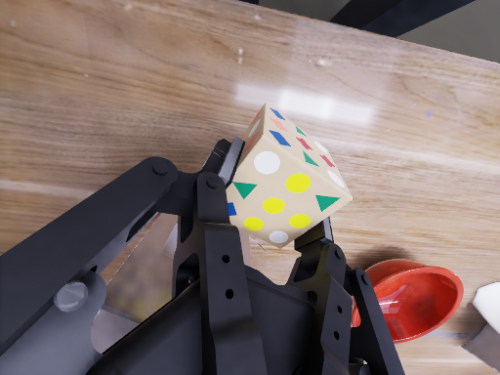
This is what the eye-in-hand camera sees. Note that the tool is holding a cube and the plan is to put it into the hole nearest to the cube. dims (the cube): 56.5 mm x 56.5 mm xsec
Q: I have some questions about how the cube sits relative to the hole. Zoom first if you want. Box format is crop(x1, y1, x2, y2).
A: crop(100, 100, 320, 320)
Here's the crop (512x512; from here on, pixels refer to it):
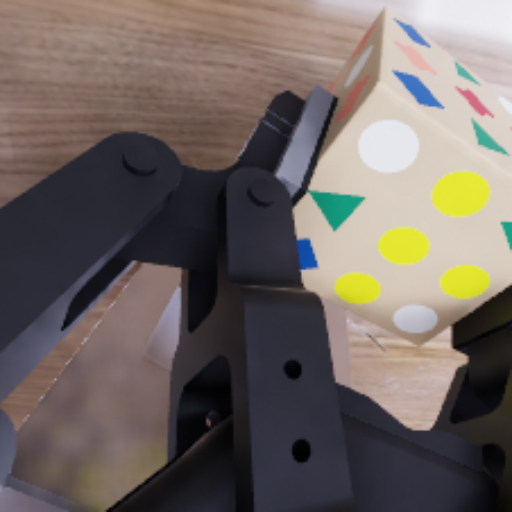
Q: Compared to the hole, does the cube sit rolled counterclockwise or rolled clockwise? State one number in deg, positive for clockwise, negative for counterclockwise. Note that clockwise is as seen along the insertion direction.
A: -3
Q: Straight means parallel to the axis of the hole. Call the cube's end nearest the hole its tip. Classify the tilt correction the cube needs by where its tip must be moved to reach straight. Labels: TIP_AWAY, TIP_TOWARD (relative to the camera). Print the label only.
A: TIP_TOWARD
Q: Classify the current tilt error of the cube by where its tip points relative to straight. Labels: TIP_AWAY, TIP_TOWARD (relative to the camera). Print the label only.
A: TIP_AWAY
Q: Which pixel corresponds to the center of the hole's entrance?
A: [254, 335]
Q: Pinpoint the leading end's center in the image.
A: [346, 236]
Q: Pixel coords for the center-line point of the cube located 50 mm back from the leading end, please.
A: [456, 121]
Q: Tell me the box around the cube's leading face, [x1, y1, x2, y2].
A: [242, 145, 419, 349]
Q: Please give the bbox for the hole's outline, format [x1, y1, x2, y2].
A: [140, 245, 324, 453]
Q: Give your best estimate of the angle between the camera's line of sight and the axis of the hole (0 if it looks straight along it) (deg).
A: 55 deg
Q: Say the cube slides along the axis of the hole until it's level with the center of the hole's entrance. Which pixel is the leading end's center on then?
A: [256, 335]
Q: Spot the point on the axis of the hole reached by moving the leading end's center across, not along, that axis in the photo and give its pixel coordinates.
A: [345, 236]
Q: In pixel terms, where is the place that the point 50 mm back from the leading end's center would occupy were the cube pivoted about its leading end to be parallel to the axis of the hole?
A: [458, 114]
